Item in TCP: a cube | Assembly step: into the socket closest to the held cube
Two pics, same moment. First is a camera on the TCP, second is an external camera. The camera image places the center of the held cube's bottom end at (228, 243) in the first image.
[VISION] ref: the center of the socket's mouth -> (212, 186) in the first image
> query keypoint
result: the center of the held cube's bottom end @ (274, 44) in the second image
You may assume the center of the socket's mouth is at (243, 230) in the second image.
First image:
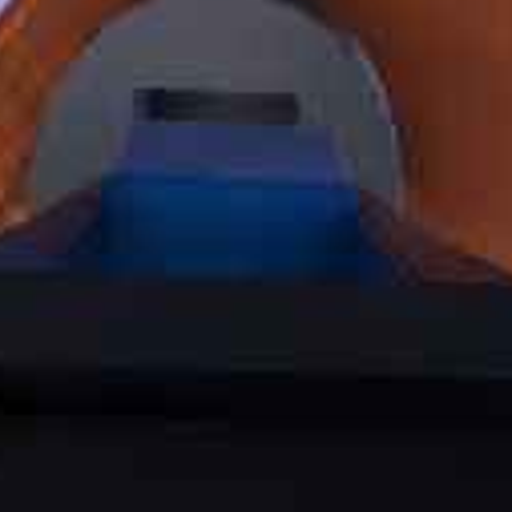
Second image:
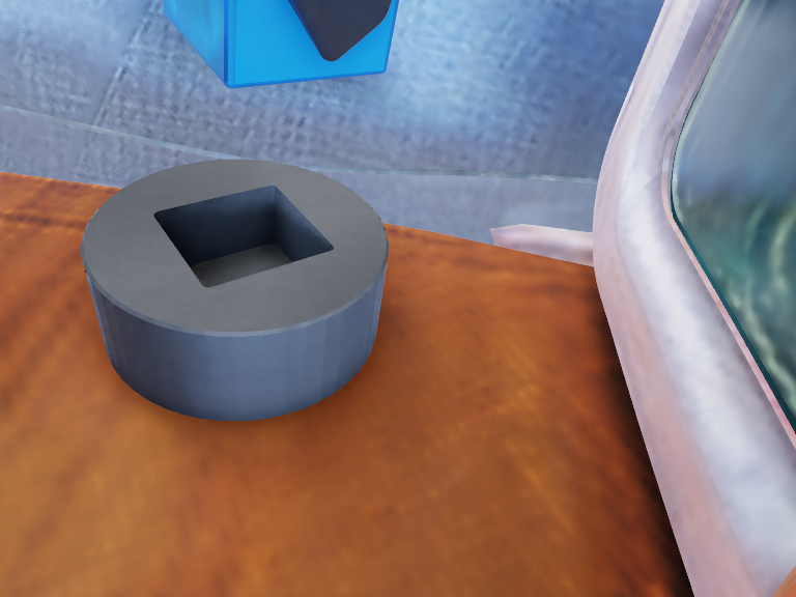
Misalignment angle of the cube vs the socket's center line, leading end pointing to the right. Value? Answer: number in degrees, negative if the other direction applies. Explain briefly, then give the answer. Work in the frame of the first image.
Leading end at (228, 243)
10 mm back along its center line: (227, 268)
If it were straight, that would be at (221, 269)
The difference has a component of 6.1 px to the right
At about 7.81 px/mm, that's 6.1 / 7.81 = 0.8 mm
Its tail end leans asin(0.8 / 10) = 5° that way, so its leading end points to the left
So: -5
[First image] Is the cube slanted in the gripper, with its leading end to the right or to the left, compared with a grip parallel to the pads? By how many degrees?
0°
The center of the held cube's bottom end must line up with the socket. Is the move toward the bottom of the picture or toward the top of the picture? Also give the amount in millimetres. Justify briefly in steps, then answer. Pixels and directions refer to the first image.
Leading end at (228, 243), socket at (212, 186)
Gap along the axis ≈ 42.4 mm
Pushed straight in, it lands at (249, 159)
Its miss has a component of 28.6 px toward the top of the picture
Scale that way ≈ 6.45 px/mm
Offset = 28.6 / 6.45 = 4.4 mm
So: Down, 4.4 mm
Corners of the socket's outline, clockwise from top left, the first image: (132, 88), (297, 93), (298, 291), (125, 282)
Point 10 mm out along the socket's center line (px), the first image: (206, 204)
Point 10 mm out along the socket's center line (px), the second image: (241, 191)
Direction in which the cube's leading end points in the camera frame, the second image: [-0.19, 0.71, 0.68]
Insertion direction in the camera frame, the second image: [-0.13, 0.75, 0.65]
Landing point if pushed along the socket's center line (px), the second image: (274, 240)
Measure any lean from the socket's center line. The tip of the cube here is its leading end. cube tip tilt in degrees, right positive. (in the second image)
-3
